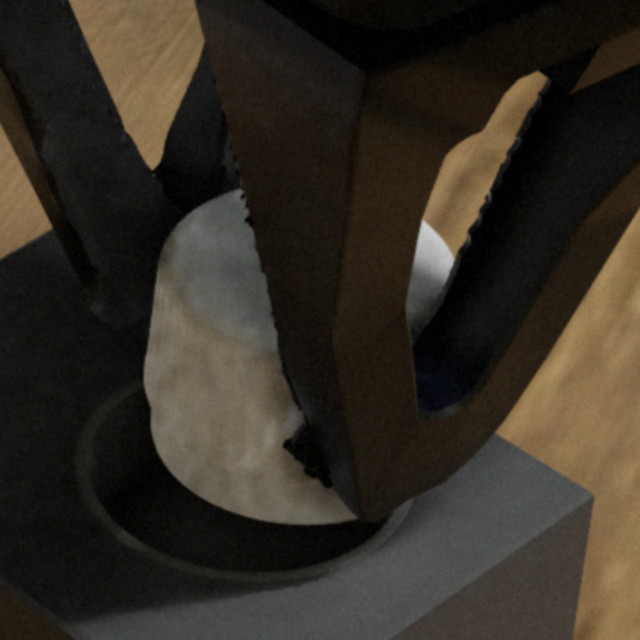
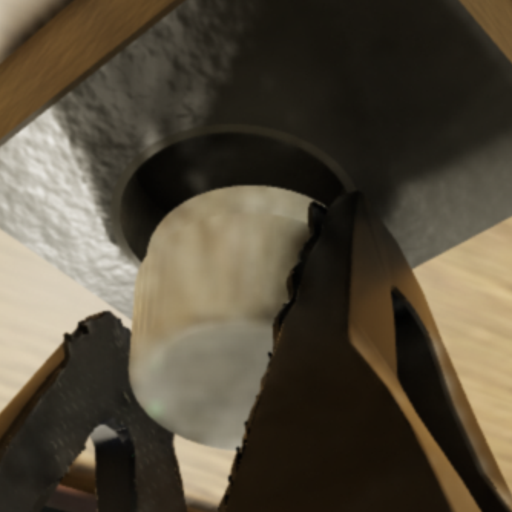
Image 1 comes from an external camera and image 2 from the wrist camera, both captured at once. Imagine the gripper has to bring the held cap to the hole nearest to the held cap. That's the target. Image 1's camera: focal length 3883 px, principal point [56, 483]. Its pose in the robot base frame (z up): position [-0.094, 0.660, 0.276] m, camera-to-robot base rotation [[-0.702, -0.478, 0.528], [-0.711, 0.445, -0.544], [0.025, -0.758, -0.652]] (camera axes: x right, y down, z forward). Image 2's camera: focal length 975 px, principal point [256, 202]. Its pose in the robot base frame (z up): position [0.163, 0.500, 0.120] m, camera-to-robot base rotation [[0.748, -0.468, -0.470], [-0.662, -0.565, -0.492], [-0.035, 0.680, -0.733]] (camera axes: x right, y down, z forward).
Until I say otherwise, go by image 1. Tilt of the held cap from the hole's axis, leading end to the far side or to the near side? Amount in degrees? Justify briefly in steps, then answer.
If it were straight, the held cap would be seen about 50° from end-on
It's seen about 51° from end-on
Its rear end leans 51 - 50 = 1° to the far side, so its leading end points to the near side
Answer: 1° to the near side
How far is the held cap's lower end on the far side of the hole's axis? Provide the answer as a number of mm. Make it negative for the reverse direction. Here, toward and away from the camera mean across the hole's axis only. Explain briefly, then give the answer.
Image 1: leading end at [295, 432], hole at [245, 466]
Image 2: leading end at [253, 262], hole at [236, 223]
Let g be the gap along the axis, d the offset away from image 1's camera, and s the offset to the right in image 1
s ≈ 4.7 mm
In image 1 it looks 3.7 mm out along the axis: 0.76 g + 0.65 d - 0.01 s = 3.7
In image 2 it looks 2.7 mm across the axis (right is positive): 1.0 d - 0.08 s = 2.7
Solving: g = 2.3 mm, d = 3.1 mm
Answer: 3.1
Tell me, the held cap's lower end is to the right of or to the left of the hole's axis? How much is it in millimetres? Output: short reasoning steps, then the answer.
Leading end at [295, 432], hole at [245, 466]
Gap along the axis ≈ 2.3 mm
Pushed straight in, it lands at [293, 450]
Its miss has a component of 46.7 px right
Scale that way ≈ 10.03 px/mm
Offset = 46.7 / 10.03 = 4.7 mm
Answer: 4.7 mm right
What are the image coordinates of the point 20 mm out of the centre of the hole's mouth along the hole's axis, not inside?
[257, 308]
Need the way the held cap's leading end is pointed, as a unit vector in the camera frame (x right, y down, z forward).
[-0.03, 0.76, 0.64]
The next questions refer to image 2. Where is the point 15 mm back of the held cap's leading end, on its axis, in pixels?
[250, 349]
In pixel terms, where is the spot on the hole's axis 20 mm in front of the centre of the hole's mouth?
[228, 339]
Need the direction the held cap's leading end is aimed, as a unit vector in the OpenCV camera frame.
[0.03, -0.68, 0.73]
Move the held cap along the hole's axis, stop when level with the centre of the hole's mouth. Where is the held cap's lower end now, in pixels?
[253, 250]
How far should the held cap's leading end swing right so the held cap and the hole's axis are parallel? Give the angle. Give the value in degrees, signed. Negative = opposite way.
1
